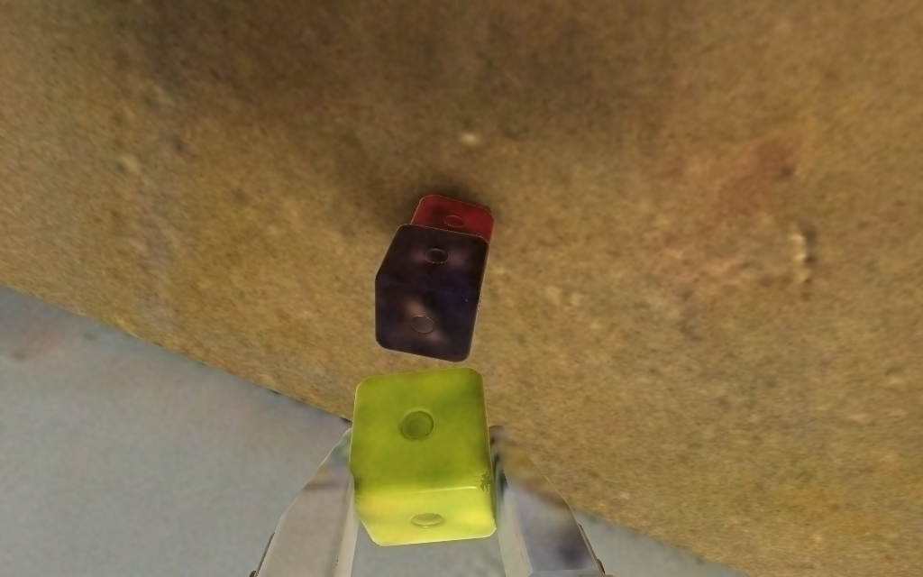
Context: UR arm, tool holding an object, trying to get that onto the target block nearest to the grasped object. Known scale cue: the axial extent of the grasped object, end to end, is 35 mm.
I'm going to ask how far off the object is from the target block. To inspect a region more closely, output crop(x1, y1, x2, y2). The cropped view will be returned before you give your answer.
crop(260, 217, 620, 577)
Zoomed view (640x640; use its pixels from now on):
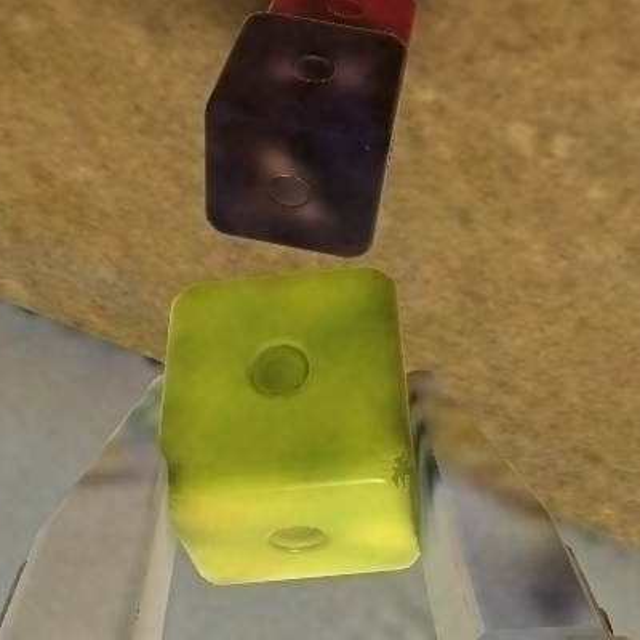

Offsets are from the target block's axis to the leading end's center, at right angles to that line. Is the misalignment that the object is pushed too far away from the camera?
No

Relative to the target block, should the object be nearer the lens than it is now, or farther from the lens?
Farther

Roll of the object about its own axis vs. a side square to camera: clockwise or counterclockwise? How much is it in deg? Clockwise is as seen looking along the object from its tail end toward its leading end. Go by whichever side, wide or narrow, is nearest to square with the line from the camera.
Counterclockwise, 8°

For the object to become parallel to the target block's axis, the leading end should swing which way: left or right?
Right

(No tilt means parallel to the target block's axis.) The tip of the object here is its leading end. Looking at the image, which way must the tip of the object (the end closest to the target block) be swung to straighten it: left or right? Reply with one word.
right

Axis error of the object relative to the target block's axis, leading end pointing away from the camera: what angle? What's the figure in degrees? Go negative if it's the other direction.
-2

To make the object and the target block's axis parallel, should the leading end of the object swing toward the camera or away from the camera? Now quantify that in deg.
Away, 2°

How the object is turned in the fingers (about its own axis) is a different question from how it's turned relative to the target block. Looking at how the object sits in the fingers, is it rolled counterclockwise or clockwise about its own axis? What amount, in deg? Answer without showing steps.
Counterclockwise, 9°

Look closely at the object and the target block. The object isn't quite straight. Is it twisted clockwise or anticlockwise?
anticlockwise

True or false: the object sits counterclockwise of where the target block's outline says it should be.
True.

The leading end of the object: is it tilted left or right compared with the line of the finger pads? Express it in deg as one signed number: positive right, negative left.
0

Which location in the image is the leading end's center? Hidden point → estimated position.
(296, 327)

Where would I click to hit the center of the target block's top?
(288, 192)

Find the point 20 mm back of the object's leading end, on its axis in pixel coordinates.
(297, 439)

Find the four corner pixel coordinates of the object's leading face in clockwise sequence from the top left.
(172, 278), (390, 257), (403, 370), (215, 387)

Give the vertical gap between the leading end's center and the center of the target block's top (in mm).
31.5 mm

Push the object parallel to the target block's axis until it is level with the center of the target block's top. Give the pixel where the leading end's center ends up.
(330, 197)
